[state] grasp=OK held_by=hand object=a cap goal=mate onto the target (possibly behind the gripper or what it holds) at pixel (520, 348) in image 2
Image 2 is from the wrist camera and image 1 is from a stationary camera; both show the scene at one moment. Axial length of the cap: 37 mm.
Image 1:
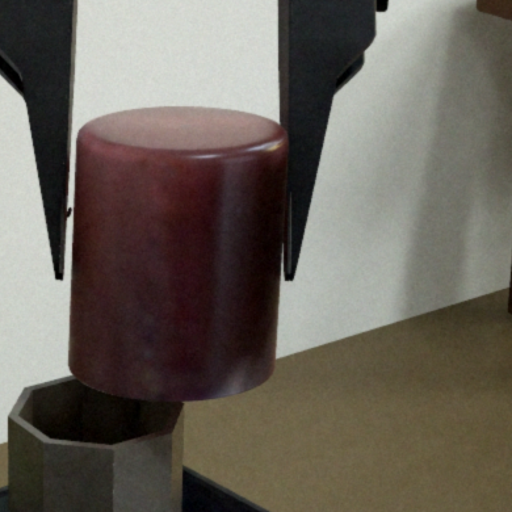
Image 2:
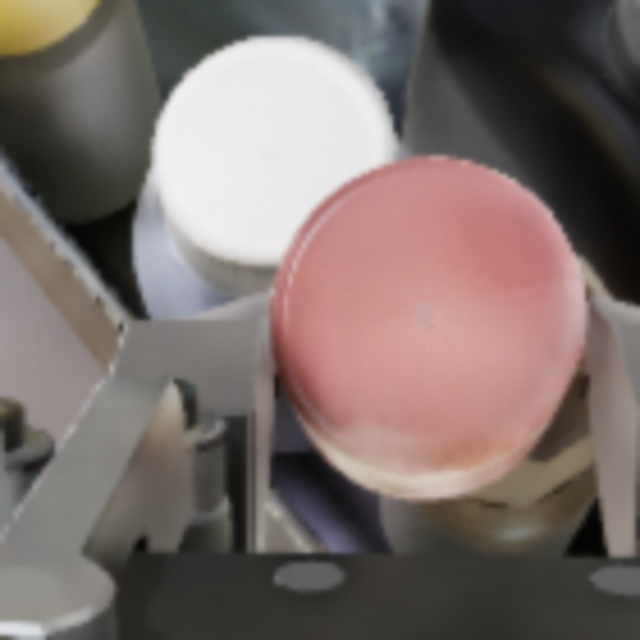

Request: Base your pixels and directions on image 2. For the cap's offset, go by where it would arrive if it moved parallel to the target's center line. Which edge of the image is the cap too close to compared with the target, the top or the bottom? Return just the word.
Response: bottom

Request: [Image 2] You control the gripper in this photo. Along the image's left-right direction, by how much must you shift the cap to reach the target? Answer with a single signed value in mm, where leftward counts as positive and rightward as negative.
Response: -11.1 mm

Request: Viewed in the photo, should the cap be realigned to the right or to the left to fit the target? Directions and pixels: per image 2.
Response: Right

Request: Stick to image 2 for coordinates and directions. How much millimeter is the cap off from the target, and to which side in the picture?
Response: 11.1 mm to the left

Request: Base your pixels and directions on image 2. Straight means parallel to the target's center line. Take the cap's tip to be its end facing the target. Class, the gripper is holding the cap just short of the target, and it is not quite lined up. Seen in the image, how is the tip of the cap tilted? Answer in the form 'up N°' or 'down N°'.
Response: up 5°

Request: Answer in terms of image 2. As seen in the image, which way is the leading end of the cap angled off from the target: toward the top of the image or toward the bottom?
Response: top
